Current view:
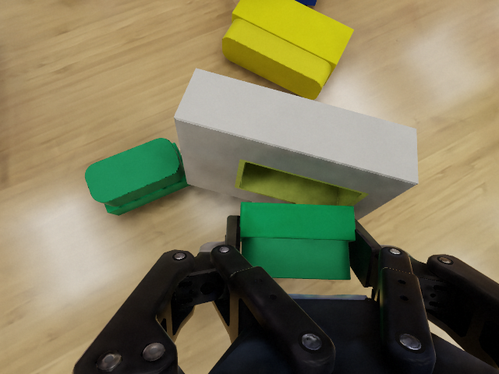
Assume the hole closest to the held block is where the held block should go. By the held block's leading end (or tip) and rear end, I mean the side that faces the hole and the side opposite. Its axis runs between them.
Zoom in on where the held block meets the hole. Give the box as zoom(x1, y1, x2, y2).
zoom(180, 100, 420, 340)
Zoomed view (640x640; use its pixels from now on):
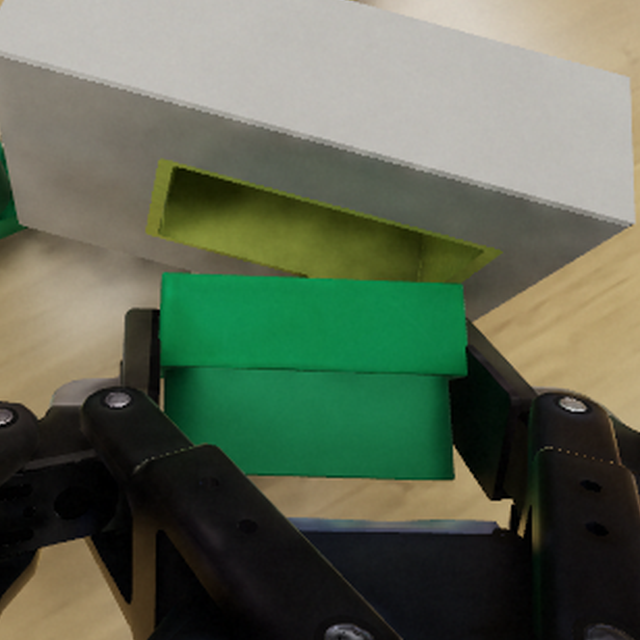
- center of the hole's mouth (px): (306, 241)
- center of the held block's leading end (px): (299, 292)
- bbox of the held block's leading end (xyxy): [160, 271, 464, 309]
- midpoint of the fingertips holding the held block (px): (293, 345)
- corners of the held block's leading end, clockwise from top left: (161, 271), (464, 283), (413, 309), (160, 300)
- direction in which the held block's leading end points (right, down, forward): [0.03, -0.96, 0.28]
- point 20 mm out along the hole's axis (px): (291, 323)
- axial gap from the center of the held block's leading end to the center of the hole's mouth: 11.1 mm
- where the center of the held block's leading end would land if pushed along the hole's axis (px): (307, 249)
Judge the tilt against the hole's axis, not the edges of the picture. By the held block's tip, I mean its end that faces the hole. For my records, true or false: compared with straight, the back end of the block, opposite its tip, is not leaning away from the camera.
False
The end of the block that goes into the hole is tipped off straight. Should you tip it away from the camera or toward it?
away
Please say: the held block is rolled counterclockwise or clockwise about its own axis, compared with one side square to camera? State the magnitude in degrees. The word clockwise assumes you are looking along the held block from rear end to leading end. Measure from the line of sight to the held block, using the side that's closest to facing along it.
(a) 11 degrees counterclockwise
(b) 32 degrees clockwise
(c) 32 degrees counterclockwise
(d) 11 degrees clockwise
d
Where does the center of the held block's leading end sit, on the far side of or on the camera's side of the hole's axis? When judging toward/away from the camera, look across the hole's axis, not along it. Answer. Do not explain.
far side
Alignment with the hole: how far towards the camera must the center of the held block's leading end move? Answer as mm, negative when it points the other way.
+3.9
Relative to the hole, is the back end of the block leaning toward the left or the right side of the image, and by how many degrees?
Toward the right side, 11 degrees
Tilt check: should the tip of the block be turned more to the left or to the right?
right
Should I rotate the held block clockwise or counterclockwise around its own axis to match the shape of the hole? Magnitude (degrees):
4 degrees clockwise
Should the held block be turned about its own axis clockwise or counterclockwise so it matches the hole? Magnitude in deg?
4 degrees clockwise
